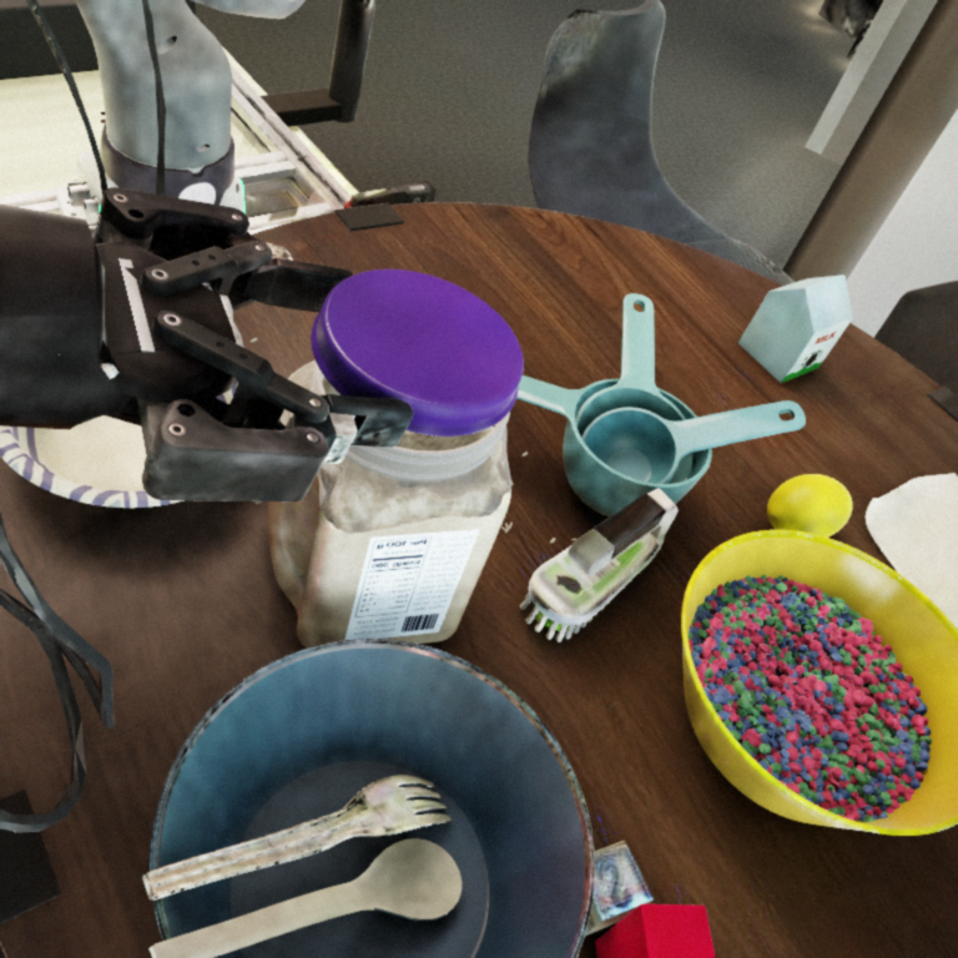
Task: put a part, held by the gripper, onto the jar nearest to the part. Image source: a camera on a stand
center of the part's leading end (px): [417, 358]
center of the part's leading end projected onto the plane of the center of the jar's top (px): [413, 371]
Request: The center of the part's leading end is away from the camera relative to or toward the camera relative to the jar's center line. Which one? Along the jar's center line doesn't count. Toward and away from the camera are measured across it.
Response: away
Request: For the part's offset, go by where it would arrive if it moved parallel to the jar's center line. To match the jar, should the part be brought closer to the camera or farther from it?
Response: Closer
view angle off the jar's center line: 47.7°
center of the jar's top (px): [415, 380]
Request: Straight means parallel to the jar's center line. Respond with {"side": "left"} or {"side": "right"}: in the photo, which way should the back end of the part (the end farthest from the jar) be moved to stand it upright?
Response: {"side": "left"}
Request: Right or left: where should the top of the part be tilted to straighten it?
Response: left
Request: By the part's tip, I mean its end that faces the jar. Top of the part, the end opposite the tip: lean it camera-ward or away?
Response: Camera-ward
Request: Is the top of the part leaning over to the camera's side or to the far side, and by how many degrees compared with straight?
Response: To the far side, 2.8 degrees.
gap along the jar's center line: 8.0 mm
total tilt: 5.5°
